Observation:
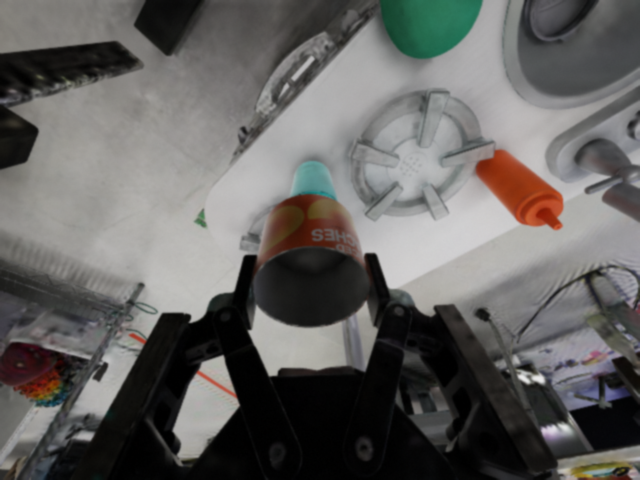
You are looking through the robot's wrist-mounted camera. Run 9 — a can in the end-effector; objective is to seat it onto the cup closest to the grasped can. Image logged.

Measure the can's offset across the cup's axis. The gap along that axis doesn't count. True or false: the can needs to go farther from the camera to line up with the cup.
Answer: True
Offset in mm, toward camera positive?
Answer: 12.9 mm
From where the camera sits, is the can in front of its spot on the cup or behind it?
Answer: in front
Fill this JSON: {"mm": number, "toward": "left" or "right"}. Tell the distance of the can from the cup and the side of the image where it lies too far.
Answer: {"mm": 3.4, "toward": "left"}
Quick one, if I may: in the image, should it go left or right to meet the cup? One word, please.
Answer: right
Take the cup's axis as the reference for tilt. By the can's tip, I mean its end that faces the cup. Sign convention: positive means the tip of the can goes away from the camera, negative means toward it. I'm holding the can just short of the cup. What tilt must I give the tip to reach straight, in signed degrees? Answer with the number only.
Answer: -3.8
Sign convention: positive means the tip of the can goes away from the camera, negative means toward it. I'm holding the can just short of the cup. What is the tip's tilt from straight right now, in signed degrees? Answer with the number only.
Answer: 3.8
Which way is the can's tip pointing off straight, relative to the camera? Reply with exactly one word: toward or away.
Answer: away
